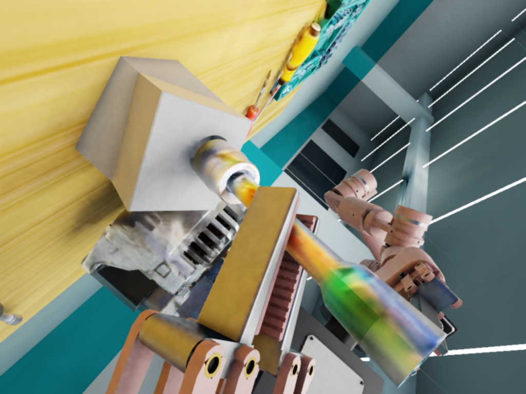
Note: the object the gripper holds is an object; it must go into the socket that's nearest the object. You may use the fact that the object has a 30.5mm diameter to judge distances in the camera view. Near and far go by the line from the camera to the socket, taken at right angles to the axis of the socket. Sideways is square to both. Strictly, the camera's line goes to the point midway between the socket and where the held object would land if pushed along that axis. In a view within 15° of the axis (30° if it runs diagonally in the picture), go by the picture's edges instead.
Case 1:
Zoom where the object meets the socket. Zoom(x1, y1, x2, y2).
zoom(110, 90, 360, 340)
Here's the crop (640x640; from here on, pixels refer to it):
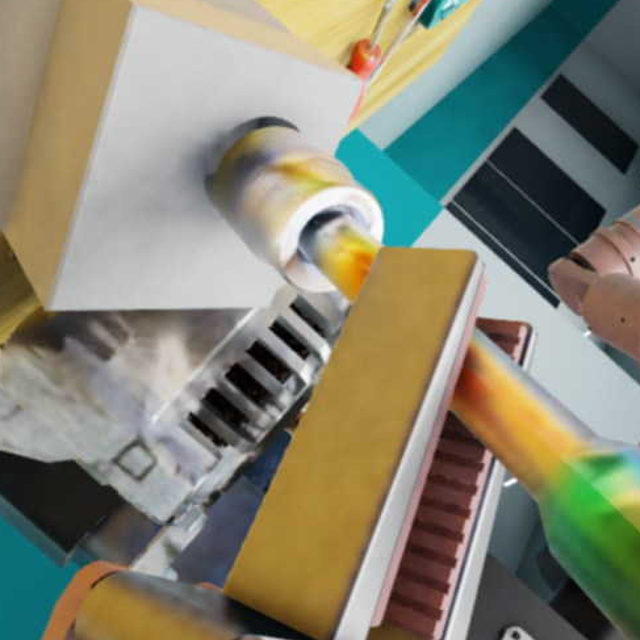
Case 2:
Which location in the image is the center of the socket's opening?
(258, 170)
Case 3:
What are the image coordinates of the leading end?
(268, 182)
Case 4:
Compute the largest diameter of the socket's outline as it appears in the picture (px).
116 px
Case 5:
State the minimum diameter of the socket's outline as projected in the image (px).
90 px
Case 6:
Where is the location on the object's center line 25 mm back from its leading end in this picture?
(311, 221)
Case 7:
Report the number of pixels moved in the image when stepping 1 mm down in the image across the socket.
3.7
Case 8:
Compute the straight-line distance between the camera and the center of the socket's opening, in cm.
18.9 cm
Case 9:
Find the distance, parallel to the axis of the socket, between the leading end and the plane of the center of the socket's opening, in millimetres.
8.9 mm
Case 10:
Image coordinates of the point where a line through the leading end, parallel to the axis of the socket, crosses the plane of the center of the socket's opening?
(252, 166)
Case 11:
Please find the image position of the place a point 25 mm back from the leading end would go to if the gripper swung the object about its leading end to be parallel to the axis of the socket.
(321, 230)
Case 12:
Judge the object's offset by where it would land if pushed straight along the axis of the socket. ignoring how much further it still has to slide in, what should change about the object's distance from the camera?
make it farther
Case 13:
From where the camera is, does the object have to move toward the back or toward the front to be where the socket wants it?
back
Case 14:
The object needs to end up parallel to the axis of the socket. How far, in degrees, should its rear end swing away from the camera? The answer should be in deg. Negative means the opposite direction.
10
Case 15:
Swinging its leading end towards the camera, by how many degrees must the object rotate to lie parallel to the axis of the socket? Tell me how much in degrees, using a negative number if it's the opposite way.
10
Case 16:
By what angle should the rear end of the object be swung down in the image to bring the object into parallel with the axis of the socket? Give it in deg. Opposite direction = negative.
0
